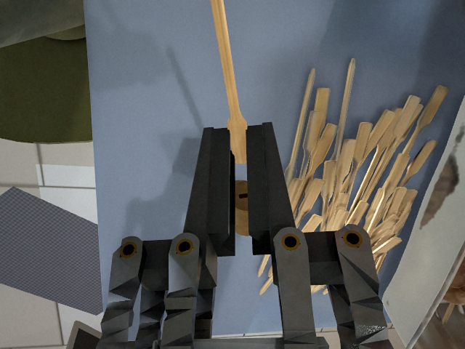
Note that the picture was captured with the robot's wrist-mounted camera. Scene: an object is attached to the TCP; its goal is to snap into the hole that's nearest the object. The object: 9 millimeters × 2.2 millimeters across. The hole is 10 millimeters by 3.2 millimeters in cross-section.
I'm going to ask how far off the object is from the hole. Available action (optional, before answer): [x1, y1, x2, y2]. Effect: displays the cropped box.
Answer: [180, 100, 320, 240]
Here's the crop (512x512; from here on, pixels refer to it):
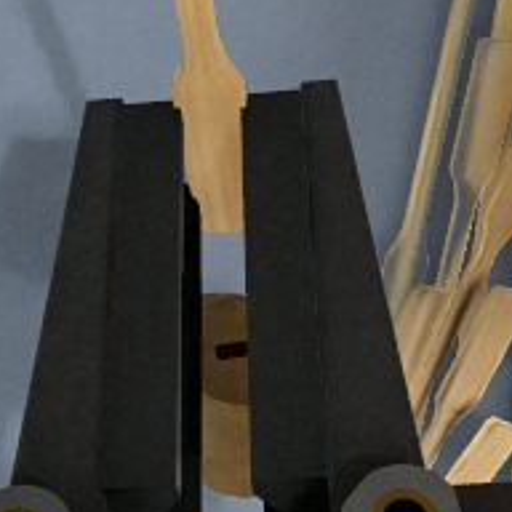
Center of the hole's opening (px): (245, 348)
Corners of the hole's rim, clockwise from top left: (213, 345), (273, 335), (278, 351), (217, 361)
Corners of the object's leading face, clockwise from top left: (200, 219), (262, 220), (261, 232), (198, 231)
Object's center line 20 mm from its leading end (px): (215, 129)
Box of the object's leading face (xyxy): [198, 219, 262, 232]
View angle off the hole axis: 37°
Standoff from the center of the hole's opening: 29.3 mm
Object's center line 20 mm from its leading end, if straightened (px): (230, 121)
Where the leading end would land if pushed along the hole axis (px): (230, 349)
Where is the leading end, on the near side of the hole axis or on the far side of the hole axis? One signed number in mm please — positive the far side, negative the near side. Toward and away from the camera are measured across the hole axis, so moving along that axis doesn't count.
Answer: -0.3
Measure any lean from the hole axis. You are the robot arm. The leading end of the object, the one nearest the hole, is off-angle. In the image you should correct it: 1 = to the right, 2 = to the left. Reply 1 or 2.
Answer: 2
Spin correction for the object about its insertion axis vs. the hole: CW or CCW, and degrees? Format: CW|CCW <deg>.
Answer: CCW 17
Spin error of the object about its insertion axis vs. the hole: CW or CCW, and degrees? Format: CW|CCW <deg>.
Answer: CW 17
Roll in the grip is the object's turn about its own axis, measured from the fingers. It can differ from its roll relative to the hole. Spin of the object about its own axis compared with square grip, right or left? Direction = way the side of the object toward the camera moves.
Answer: Left
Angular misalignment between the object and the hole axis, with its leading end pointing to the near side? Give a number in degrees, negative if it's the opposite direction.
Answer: -4
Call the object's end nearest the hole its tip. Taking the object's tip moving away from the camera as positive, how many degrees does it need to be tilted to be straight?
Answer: -4°
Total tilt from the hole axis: 7°
